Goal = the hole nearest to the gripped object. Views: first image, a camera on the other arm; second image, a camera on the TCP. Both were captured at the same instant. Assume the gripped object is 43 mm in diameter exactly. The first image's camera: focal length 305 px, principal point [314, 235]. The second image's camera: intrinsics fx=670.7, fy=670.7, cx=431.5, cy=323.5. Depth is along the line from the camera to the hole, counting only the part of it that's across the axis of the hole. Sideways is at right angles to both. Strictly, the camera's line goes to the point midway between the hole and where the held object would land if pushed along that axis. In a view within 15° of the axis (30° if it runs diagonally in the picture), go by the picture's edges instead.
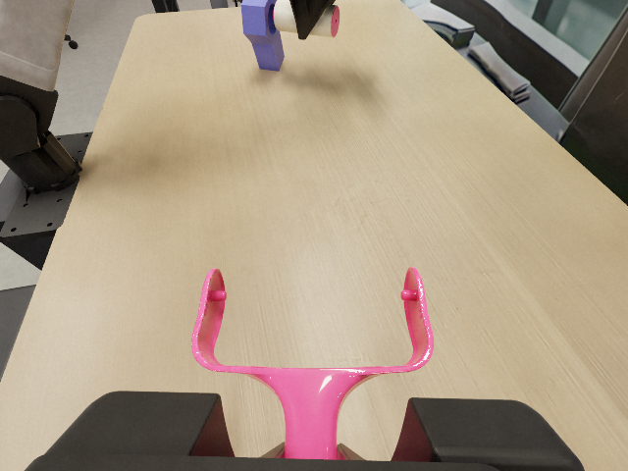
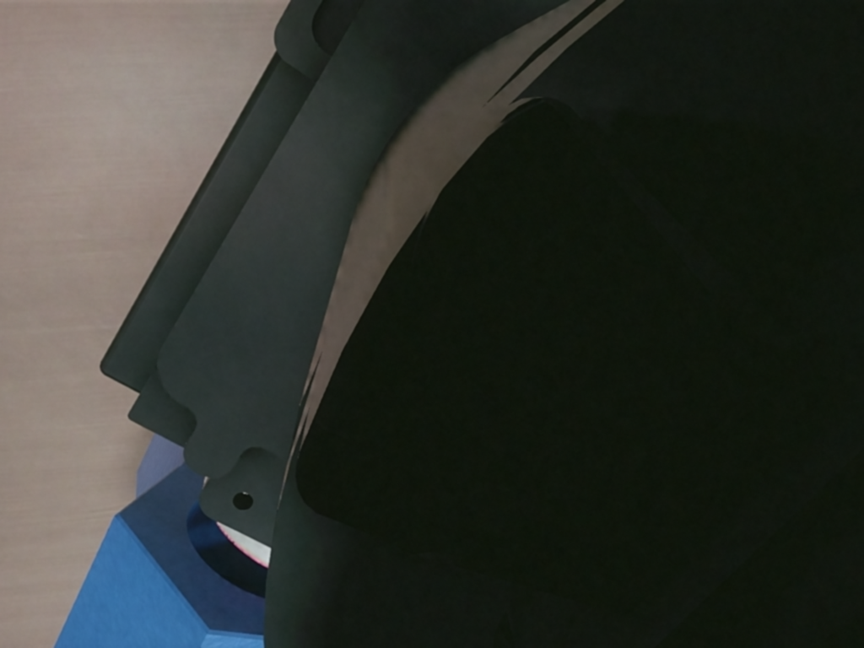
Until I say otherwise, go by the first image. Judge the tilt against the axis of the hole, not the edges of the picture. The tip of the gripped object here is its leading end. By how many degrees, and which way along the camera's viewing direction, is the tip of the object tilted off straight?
6° away from the camera
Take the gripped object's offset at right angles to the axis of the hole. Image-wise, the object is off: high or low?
High
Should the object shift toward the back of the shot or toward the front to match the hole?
Toward the back
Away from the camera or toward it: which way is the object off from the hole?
toward
